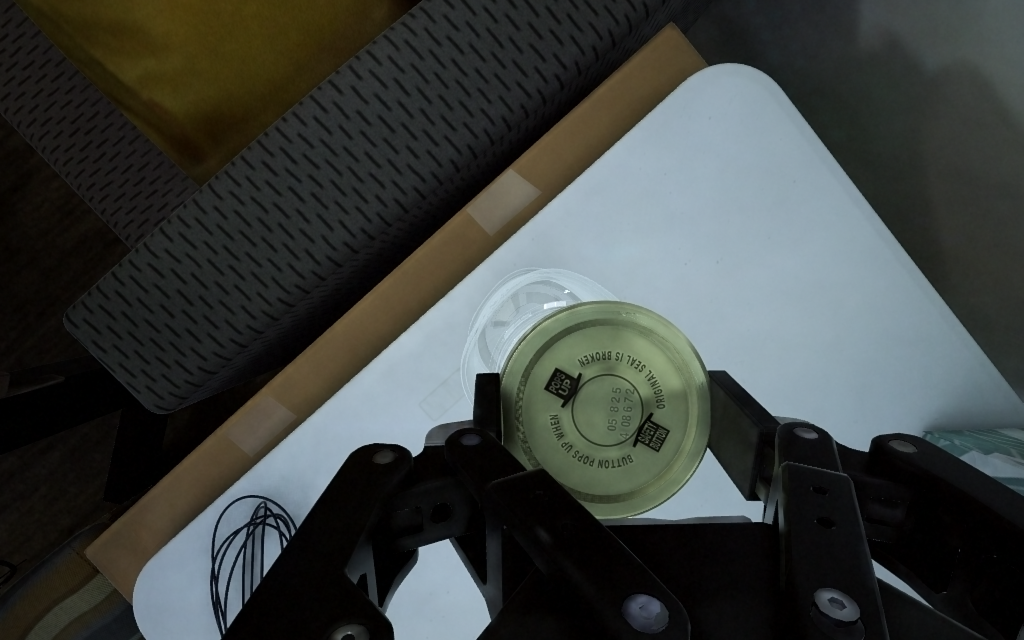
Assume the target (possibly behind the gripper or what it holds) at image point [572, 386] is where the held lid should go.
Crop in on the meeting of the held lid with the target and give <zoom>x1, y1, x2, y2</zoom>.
<zoom>420, 240, 750, 570</zoom>
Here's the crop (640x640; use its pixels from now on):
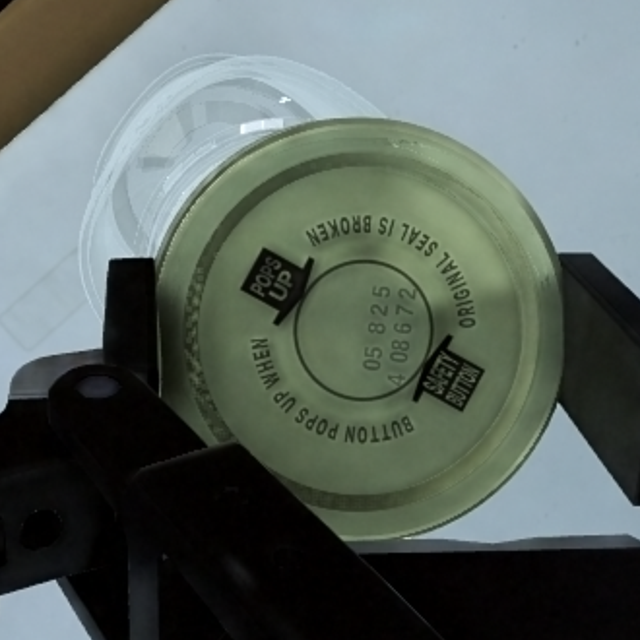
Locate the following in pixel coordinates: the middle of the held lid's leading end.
(347, 320)
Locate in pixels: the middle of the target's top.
(294, 284)
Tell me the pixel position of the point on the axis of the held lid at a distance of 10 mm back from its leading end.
(361, 331)
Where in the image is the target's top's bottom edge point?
(293, 429)
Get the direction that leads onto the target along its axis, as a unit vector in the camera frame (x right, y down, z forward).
[-0.04, -0.10, 0.99]
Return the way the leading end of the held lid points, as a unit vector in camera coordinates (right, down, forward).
[-0.05, 0.00, 1.00]
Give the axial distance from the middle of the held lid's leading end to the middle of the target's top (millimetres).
34.8
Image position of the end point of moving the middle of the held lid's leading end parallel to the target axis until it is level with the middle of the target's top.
(310, 275)
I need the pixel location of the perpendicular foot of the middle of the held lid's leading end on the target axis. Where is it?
(328, 331)
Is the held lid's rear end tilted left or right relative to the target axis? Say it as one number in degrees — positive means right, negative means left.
0
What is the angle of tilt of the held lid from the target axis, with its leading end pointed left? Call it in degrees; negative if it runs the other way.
0
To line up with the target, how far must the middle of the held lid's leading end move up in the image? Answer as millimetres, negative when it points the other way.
-1.8
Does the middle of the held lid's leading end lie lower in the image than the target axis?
no
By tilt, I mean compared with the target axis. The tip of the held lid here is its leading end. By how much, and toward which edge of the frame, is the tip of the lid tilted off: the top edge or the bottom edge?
5° toward the bottom edge
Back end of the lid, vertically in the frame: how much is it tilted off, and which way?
5°, up
